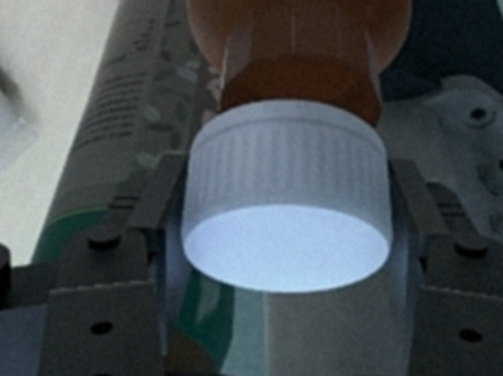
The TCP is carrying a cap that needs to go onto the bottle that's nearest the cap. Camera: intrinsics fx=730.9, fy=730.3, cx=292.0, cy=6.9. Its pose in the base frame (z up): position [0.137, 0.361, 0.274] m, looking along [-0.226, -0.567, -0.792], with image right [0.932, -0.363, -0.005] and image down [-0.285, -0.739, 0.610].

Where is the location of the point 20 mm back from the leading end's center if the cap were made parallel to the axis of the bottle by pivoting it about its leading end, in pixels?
(287, 238)
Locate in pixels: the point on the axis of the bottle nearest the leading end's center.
(299, 133)
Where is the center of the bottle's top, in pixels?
(299, 112)
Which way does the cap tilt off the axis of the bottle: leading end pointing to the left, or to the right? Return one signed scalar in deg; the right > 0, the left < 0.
0
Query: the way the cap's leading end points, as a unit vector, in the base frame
[0.07, 0.16, -0.98]
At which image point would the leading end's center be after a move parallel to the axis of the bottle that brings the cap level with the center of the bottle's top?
(288, 131)
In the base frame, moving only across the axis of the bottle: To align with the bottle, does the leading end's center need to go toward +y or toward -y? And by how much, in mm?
+y, 4.3 mm
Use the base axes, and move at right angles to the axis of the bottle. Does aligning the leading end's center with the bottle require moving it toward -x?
no
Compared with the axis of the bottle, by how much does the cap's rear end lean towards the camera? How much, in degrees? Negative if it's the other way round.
-10
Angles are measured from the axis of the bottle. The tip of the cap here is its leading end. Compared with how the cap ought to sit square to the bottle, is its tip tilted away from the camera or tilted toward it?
Toward it
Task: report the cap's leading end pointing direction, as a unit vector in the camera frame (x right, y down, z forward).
[0.01, -0.74, 0.67]
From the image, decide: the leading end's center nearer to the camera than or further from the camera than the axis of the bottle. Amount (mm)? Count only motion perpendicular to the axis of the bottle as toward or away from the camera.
further, 5.5 mm
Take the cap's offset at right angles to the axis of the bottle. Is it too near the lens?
No
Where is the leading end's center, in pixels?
(288, 152)
